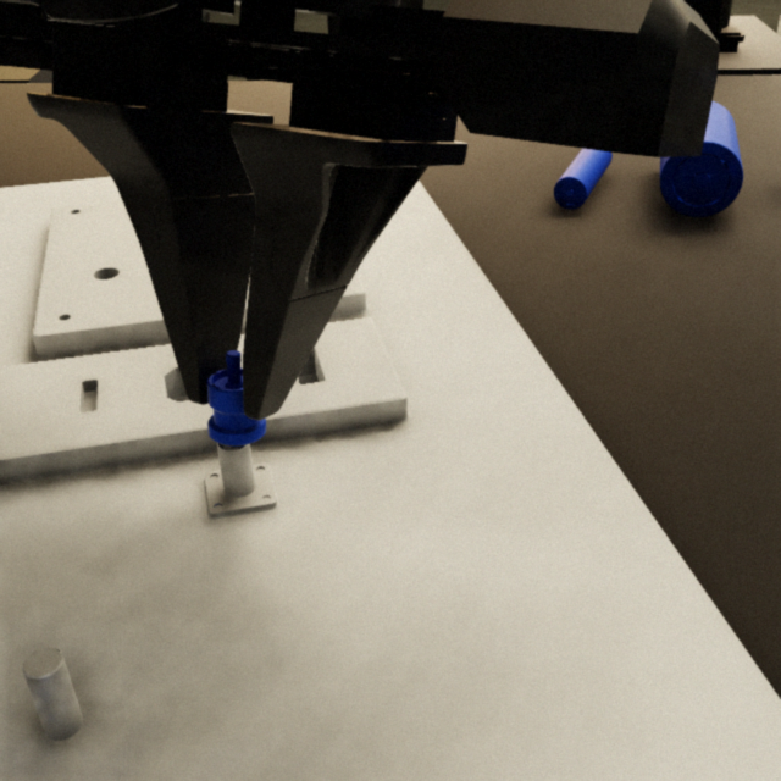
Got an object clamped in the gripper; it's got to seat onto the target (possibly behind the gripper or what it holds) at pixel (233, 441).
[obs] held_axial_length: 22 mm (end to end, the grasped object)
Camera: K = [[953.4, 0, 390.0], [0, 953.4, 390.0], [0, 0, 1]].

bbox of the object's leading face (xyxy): [208, 417, 266, 446]
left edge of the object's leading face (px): (208, 434)
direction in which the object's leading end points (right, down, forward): [-0.03, 0.89, 0.46]
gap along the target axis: 3 mm
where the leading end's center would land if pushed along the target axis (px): (239, 442)
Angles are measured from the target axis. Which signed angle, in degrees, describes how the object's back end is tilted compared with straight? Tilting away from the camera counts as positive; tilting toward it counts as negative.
+6°
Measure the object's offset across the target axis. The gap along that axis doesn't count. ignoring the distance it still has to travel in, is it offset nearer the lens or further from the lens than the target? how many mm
nearer the lens, 1 mm
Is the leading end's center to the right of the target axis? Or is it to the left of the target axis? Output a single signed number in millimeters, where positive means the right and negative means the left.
1
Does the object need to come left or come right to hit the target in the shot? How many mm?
Left, 1 mm
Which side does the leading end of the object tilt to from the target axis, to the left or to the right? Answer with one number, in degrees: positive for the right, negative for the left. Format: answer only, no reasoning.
-4
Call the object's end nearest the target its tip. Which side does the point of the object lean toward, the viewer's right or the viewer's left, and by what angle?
The viewer's left, 4°
